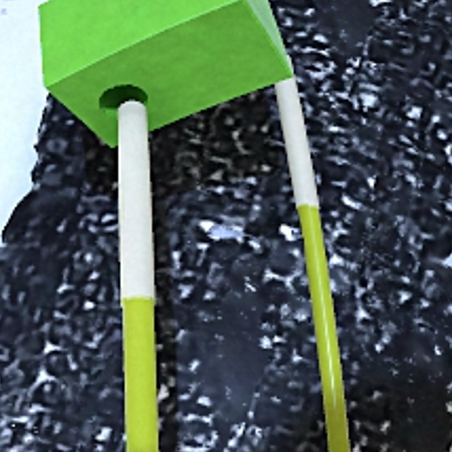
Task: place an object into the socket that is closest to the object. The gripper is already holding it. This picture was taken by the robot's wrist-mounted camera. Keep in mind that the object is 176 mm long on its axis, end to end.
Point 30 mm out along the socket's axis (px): (134, 181)
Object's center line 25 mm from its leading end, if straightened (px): (142, 173)
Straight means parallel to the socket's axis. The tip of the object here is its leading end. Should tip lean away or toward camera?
away
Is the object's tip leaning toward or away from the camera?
It's leaning toward the camera.
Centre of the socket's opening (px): (123, 101)
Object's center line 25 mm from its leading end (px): (134, 176)
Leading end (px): (132, 107)
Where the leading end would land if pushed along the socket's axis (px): (131, 100)
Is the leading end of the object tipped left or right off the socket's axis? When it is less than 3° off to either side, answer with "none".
Right
